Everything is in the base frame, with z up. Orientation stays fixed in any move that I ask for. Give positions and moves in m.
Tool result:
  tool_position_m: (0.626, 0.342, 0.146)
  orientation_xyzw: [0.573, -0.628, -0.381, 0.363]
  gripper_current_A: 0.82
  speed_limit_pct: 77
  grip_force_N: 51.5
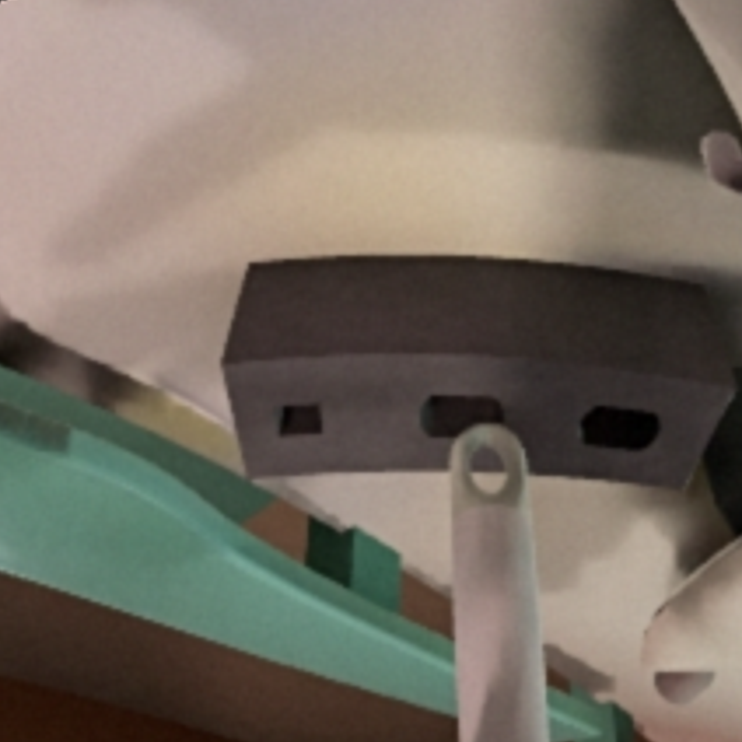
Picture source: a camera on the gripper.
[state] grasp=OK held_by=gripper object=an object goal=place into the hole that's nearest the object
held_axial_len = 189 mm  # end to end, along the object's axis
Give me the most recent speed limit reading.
77%
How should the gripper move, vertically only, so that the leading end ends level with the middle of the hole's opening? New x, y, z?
(0.626, 0.342, 0.134)
